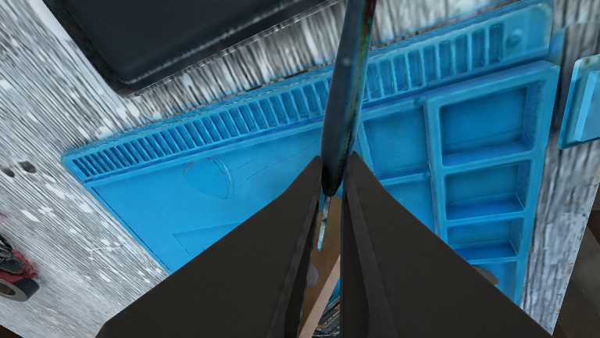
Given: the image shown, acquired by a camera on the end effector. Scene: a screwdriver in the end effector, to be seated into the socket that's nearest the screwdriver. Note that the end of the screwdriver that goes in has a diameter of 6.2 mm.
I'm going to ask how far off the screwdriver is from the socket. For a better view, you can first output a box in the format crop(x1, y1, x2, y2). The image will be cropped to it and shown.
crop(240, 190, 370, 320)
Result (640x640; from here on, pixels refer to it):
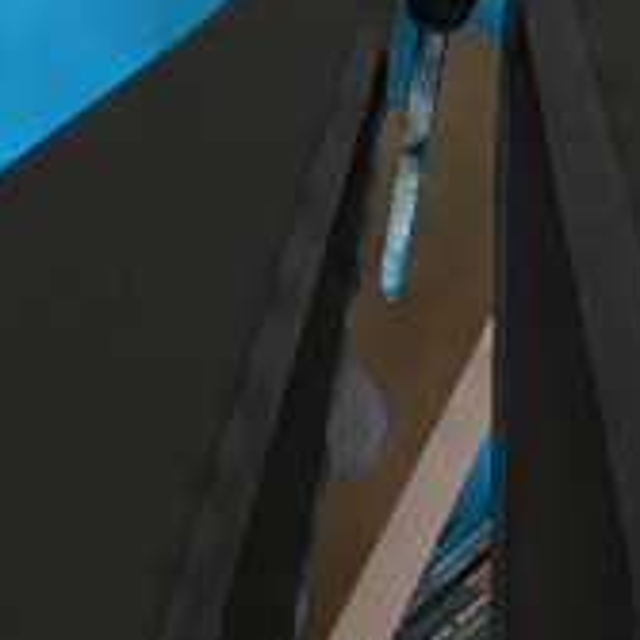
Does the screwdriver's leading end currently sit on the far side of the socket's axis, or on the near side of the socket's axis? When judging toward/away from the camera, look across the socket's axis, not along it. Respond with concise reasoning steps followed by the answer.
Leading end at [387, 298], socket at [324, 413]
Gap along the axis ≈ 15.5 mm
Pushed straight in, it lands at [368, 397]
Its miss has a component of 26.2 px to the far side
Scale that way ≈ 9.03 px/mm
Offset = 26.2 / 9.03 = 2.9 mm
=> Far side
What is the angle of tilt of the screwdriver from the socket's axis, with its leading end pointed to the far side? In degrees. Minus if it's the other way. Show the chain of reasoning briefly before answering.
If it were straight, the screwdriver would be seen about 38° from end-on
It's seen about 39° from end-on
Its tail end leans 39 - 38 = 1° to the far side, so its leading end points to the near side
=> -1
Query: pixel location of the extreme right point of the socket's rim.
[385, 427]
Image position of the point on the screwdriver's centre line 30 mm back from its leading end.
[430, 51]
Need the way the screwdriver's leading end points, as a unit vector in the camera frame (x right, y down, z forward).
[-0.07, 0.83, 0.55]
